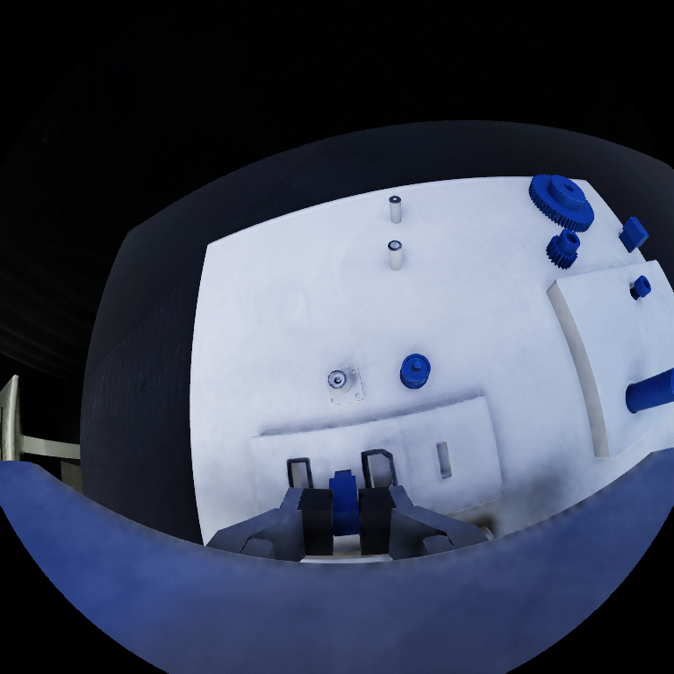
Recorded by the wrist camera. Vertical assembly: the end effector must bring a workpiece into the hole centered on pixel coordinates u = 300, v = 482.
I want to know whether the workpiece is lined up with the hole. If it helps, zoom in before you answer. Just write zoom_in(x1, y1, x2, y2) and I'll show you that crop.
zoom_in(260, 370, 470, 580)
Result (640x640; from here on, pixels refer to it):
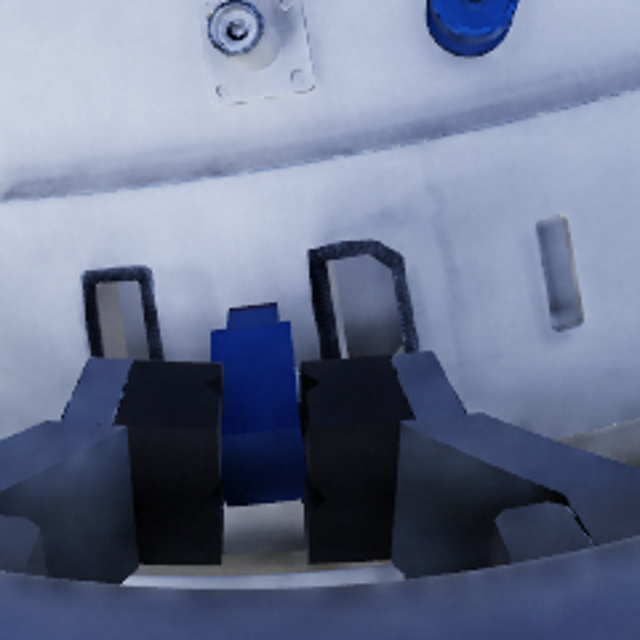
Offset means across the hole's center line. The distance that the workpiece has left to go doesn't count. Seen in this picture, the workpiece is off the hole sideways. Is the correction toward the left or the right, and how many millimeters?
Toward the left, 23.5 mm
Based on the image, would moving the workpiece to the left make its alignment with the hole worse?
No
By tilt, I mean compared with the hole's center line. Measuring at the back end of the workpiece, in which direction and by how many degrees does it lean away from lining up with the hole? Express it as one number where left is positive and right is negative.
-11°
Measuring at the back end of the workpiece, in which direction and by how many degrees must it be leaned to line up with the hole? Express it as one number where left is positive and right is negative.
+11°
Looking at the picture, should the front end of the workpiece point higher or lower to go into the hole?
lower
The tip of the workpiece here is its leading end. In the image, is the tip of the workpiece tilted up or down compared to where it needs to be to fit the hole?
up
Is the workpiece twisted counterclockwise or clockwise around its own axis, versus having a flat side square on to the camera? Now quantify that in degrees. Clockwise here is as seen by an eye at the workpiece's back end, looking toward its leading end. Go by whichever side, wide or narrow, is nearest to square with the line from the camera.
Counterclockwise, 7 degrees
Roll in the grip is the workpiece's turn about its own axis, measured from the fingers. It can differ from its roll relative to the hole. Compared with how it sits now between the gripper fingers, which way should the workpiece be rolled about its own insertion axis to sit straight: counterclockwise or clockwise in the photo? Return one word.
clockwise
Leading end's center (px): (262, 365)
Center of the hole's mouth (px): (124, 341)
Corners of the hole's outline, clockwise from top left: (93, 283), (139, 279), (156, 399), (109, 401)
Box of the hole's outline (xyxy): [93, 279, 156, 401]
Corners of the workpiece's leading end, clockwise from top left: (228, 308), (277, 301), (294, 417), (247, 423)
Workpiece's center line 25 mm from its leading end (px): (263, 462)
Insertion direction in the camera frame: [0.22, 0.36, 0.91]
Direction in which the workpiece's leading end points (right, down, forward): [0.03, 0.14, 0.99]
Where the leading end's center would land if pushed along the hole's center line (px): (275, 350)
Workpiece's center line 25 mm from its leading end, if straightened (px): (217, 411)
